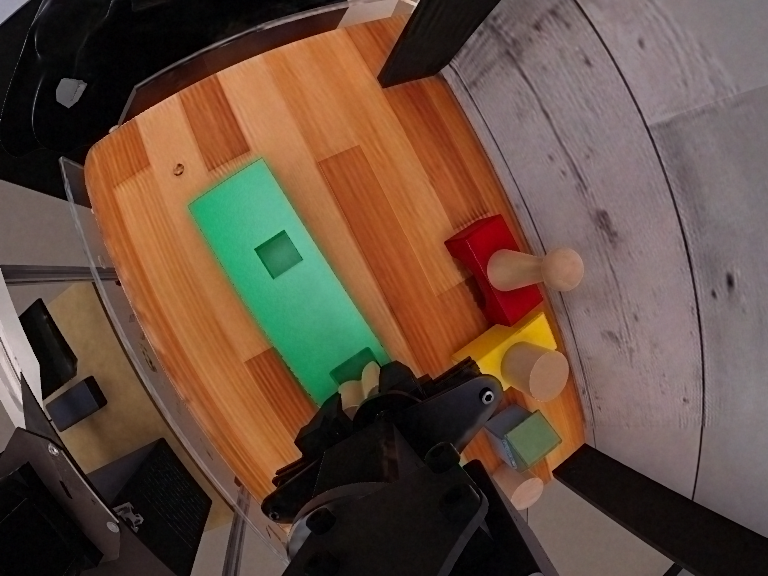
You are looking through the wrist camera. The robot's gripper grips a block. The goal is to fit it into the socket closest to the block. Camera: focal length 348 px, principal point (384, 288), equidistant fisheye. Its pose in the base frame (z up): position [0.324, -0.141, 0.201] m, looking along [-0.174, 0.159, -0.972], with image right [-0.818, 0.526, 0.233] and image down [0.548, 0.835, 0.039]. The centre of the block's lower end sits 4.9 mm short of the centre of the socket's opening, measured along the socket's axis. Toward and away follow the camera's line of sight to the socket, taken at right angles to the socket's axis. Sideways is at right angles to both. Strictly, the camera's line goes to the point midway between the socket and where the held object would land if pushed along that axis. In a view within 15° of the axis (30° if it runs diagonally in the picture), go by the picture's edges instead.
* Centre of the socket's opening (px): (361, 378)
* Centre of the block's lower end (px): (370, 389)
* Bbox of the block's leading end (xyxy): [336, 359, 402, 416]
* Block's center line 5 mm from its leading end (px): (371, 393)
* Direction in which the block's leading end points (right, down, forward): [-0.14, -0.22, 0.97]
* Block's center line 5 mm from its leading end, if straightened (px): (371, 392)
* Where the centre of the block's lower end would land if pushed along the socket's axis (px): (368, 386)
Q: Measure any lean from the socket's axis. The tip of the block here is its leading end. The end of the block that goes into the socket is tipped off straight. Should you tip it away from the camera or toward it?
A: away
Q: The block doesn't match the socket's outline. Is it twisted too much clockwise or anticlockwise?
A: anticlockwise
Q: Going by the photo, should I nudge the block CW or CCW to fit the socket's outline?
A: Nudge it 8.1° CW.
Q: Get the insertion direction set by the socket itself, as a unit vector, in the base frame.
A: [0.00, 0.00, -1.00]
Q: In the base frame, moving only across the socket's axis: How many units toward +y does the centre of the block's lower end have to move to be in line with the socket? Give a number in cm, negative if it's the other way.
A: -0.58
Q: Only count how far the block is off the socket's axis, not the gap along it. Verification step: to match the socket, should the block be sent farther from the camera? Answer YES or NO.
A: NO
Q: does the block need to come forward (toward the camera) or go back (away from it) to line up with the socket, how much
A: forward, 5.8 mm
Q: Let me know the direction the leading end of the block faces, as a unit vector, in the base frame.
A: [-0.18, -0.10, -0.98]
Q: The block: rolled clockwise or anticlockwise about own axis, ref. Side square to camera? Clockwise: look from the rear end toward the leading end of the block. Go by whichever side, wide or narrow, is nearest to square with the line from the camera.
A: Anticlockwise
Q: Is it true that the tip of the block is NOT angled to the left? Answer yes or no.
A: yes
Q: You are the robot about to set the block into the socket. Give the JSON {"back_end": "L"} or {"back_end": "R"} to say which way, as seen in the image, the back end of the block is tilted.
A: {"back_end": "L"}
